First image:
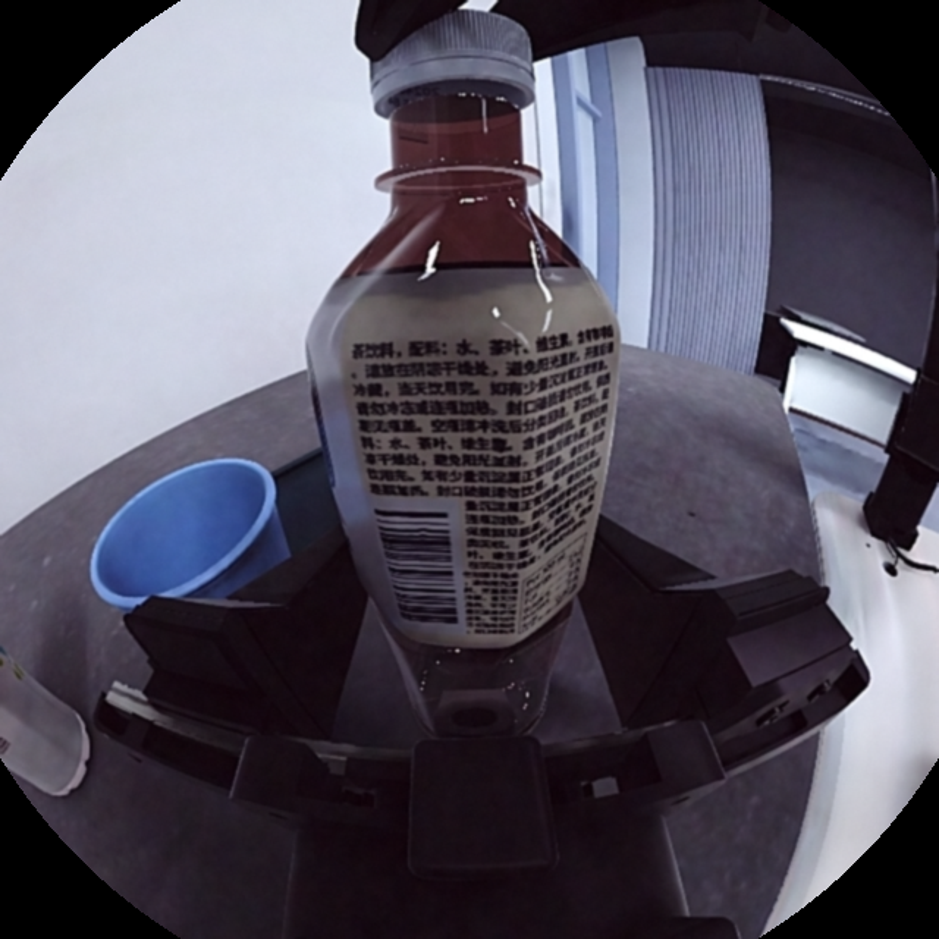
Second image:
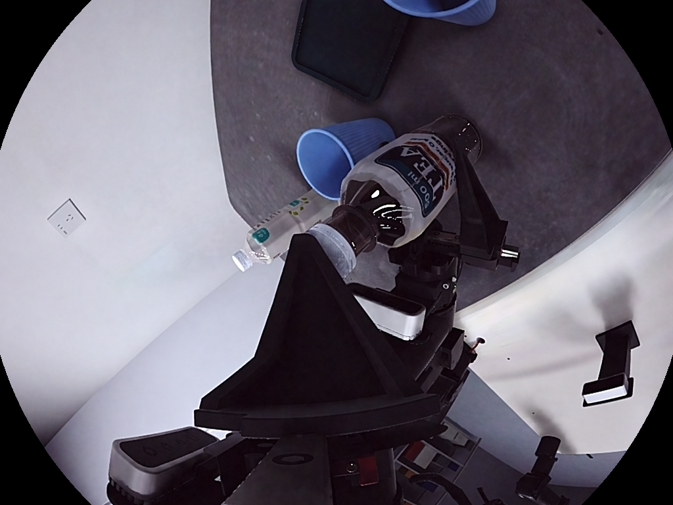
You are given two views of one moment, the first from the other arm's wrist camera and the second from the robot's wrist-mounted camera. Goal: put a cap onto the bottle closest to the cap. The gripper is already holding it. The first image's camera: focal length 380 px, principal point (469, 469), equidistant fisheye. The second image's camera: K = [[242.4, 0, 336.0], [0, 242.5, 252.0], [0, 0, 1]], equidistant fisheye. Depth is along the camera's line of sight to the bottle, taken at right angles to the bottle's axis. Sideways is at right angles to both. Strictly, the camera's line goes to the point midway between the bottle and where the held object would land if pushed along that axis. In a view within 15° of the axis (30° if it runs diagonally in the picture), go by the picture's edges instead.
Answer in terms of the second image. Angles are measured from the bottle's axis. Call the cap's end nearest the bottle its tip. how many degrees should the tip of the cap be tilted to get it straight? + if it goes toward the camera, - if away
-3.7°
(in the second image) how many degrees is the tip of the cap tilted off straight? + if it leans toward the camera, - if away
+3.7°
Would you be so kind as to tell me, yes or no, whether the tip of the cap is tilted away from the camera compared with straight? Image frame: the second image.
No
